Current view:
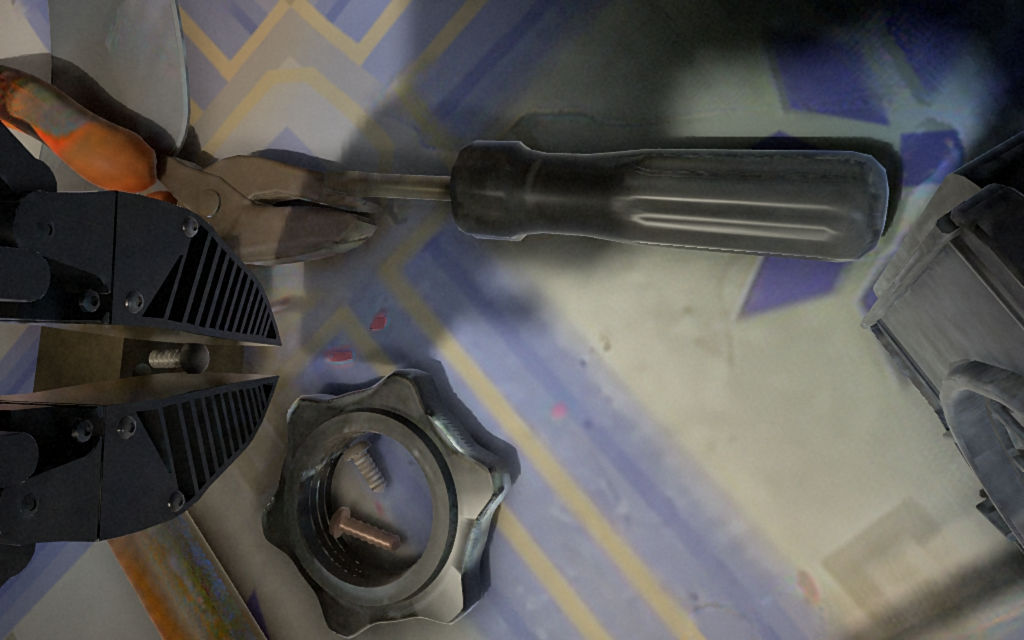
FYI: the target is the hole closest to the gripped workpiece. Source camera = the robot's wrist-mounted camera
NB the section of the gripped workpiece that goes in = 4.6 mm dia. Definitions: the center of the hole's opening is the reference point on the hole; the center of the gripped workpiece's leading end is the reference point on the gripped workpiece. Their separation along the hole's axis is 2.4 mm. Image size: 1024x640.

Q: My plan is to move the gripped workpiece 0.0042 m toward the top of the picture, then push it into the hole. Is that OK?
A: No. That move goes the wrong way. Move the gripped workpiece 0.0042 m toward the bottom of the picture. Then push it straight in.
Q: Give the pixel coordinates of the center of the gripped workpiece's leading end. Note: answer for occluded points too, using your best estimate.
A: (150, 359)
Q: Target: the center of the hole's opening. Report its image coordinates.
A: (142, 376)
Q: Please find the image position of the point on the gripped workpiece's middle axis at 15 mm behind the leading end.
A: (197, 357)
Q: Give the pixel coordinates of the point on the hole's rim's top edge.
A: (142, 363)
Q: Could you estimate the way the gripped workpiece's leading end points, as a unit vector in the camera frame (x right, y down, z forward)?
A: [-0.94, 0.04, 0.35]
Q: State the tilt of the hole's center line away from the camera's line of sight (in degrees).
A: 43°
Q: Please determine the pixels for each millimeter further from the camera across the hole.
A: 3.3
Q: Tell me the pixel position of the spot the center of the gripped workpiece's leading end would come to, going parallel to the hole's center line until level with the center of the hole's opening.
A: (142, 359)
